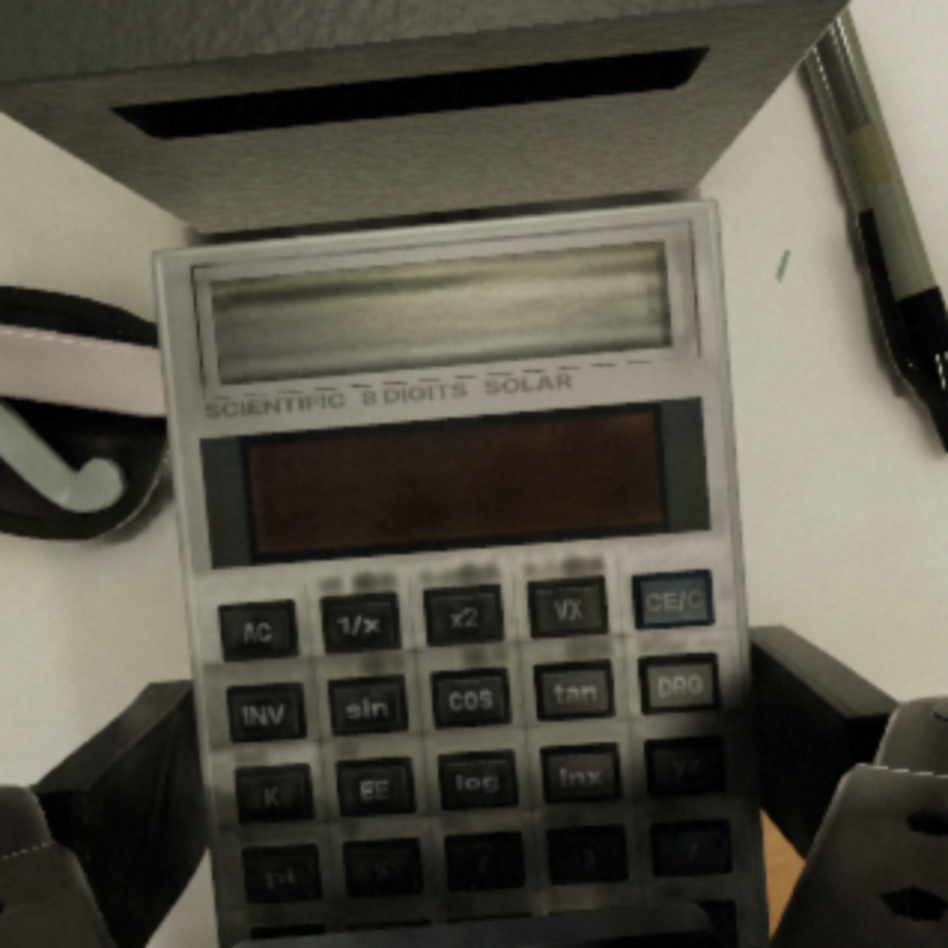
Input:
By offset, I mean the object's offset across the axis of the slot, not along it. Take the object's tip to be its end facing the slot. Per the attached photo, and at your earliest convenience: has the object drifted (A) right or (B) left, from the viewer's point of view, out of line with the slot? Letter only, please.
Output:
A
